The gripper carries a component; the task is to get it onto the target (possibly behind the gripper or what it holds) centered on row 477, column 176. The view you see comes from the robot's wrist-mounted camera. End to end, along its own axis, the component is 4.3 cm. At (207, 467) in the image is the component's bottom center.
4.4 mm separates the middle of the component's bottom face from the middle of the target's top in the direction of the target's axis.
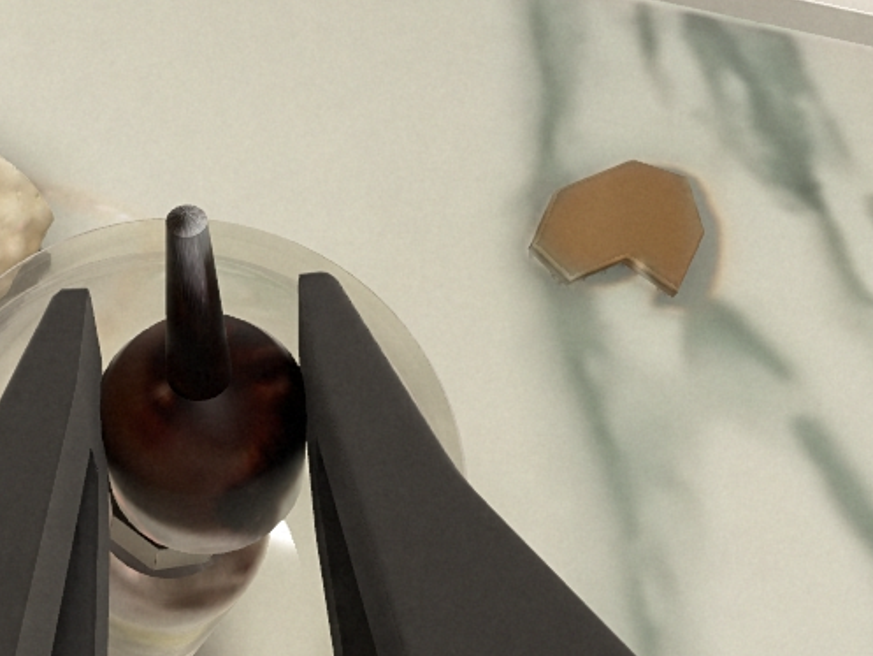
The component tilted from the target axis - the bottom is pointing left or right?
Right
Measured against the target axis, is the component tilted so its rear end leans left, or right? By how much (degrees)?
Left, 11°
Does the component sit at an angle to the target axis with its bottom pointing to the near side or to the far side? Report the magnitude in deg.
Near side, 8°
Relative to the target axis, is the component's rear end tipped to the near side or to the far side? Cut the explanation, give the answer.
Far side
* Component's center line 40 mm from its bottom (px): (187, 237)
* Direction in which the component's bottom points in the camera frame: [0.07, 0.63, 0.77]
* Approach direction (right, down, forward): [-0.07, 0.47, 0.88]
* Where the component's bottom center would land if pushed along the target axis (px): (202, 478)
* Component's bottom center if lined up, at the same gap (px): (180, 465)
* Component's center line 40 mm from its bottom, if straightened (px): (259, 325)
